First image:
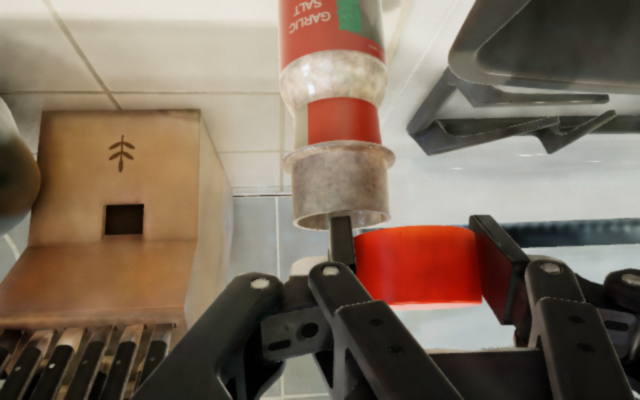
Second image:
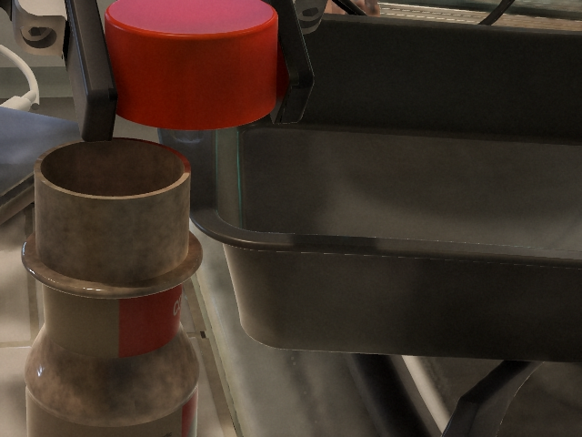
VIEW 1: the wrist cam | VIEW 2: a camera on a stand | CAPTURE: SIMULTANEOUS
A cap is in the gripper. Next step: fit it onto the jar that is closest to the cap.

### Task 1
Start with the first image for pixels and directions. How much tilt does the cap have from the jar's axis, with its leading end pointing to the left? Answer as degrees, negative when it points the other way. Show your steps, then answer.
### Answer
Leading end at [410, 238]
20 mm back along its center line: [415, 296]
If it were straight, that would be at [416, 296]
The difference has a component of 1.0 px to the left
At about 3.01 px/mm, that's 1.0 / 3.01 = 0.3 mm
Its back end leans asin(0.3 / 20) = 1° that way, so its leading end points to the right
Final answer: -1
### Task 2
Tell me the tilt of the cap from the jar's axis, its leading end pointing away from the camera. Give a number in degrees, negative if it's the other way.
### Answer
2
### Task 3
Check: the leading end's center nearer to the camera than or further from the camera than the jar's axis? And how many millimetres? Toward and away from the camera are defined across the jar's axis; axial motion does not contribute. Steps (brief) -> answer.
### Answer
The first image: leading end at [410, 238], jar at [342, 221]
The second image: leading end at [191, 101], jar at [112, 166]
Let g be the gap along the axis, d the offset away from the first image's camera, and s the offset to the right in the first image
s ≈ 24.4 mm
In the first image it looks 7.3 mm out along the axis: 0.98 g + 0.2 d - 0.01 s = 7.3
In the second image it looks 16.6 mm out along the axis: 0.92 g - 0.38 d + 0.12 s = 16.6
Solving: g = 10.1 mm, d = -11.6 mm
Final answer: 11.6 mm nearer
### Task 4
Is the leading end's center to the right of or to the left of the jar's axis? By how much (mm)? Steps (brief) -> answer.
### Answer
Leading end at [410, 238], jar at [342, 221]
Gap along the axis ≈ 10.1 mm
Pushed straight on, it lands at [408, 210]
Its miss has a component of 66.6 px to the right
Scale that way ≈ 2.73 px/mm
Offset = 66.6 / 2.73 = 24.4 mm
Final answer: 24.4 mm right
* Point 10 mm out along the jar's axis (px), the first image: [343, 247]
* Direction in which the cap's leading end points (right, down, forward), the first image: [-0.03, -0.96, 0.27]
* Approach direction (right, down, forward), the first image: [-0.05, -0.97, 0.25]
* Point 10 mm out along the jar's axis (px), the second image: [113, 128]
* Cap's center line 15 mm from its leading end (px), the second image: [191, 44]
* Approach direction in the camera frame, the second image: [-0.06, 0.90, 0.43]
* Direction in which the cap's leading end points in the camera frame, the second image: [-0.03, 0.91, 0.41]
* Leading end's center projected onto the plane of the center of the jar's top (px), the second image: [190, 138]
